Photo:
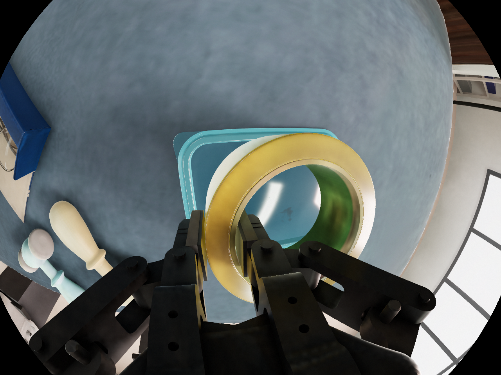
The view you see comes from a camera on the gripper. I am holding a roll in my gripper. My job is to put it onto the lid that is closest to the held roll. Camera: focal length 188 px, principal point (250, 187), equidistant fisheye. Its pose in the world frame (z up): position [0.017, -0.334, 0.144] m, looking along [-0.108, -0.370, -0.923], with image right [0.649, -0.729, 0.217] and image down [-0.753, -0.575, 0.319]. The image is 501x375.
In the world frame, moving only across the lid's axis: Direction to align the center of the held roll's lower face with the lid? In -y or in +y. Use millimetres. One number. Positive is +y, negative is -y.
-1
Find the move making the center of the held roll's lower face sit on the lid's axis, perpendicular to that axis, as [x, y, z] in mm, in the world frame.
[0.5, -1.3, 0.0]
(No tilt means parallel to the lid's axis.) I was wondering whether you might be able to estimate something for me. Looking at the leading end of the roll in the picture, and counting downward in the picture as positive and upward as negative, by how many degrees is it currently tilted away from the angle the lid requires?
+5°
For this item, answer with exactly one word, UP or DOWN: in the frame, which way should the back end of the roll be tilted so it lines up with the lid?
DOWN
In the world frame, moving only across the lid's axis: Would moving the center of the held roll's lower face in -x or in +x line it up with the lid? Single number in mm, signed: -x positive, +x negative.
-1
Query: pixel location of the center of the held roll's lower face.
(277, 207)
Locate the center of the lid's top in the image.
(271, 199)
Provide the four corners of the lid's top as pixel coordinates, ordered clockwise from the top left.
(178, 138), (343, 133), (330, 237), (198, 261)
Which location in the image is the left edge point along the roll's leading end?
(205, 213)
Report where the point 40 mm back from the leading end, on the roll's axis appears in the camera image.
(300, 230)
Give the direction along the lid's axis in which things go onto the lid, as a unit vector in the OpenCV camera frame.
[-0.22, -0.32, 0.92]
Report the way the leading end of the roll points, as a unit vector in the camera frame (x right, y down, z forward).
[-0.20, -0.23, 0.95]
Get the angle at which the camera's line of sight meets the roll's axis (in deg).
28°
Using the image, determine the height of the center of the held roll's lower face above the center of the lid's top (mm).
17 mm
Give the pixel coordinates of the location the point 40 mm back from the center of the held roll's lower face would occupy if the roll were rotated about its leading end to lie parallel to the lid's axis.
(300, 235)
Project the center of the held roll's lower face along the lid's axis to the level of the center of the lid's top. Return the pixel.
(270, 199)
